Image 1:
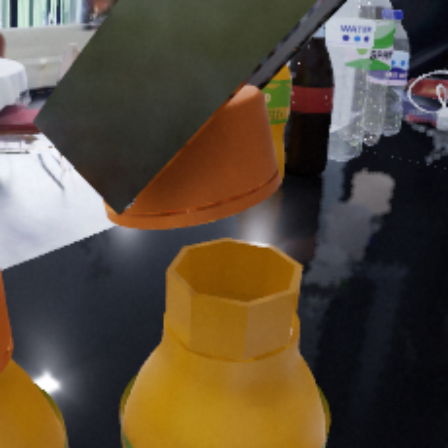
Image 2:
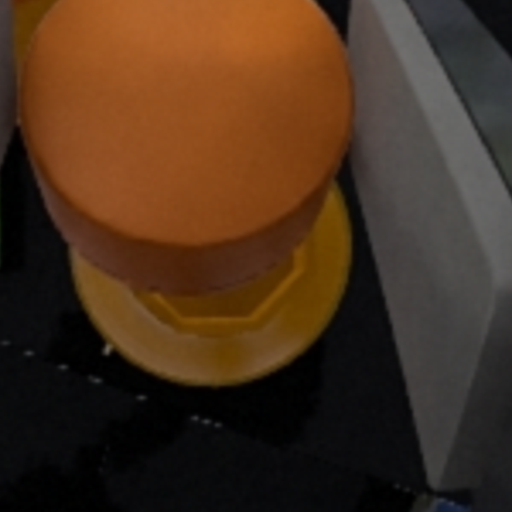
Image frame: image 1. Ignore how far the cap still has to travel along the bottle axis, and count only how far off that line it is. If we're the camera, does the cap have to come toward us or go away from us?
away from us
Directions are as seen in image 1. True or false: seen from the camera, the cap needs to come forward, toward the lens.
False
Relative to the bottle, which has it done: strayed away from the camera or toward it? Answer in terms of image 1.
toward
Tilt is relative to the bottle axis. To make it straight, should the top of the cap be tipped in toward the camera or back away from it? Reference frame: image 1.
It should be tipped 5 degrees in toward the camera.
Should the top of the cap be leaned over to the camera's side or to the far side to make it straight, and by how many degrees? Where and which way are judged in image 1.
To the camera's side, 5 degrees.
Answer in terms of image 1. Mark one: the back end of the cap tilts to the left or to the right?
left
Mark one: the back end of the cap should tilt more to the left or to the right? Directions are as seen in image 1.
right
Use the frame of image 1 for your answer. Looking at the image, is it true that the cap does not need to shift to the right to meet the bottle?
No
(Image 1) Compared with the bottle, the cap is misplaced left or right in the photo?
Left
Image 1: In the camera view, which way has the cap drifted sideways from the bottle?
To the left
